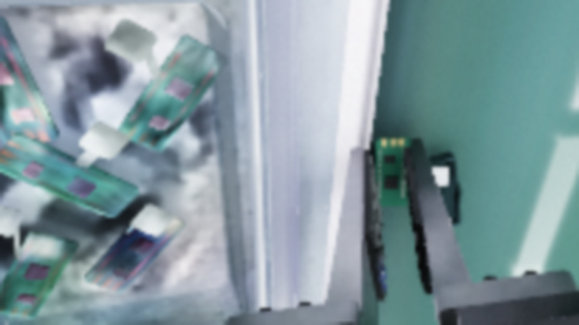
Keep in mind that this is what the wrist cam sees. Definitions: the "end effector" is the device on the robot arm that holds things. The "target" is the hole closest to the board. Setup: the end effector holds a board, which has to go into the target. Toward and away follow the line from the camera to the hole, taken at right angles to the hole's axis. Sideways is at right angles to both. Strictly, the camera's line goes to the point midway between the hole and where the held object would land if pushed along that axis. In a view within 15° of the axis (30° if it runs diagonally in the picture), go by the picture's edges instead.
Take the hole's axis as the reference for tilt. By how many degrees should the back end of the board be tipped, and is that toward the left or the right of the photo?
13°, toward the right.
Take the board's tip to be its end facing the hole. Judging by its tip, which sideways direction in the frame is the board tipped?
Right
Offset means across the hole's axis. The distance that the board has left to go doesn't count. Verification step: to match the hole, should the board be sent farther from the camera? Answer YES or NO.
YES
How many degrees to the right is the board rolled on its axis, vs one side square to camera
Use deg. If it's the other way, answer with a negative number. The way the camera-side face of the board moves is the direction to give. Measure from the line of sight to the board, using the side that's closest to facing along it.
6
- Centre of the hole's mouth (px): (439, 198)
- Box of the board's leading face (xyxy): [374, 136, 410, 204]
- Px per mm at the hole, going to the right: 2.8
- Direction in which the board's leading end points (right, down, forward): [-0.05, -0.58, 0.81]
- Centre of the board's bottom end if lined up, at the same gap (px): (441, 201)
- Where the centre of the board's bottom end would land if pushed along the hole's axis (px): (390, 168)
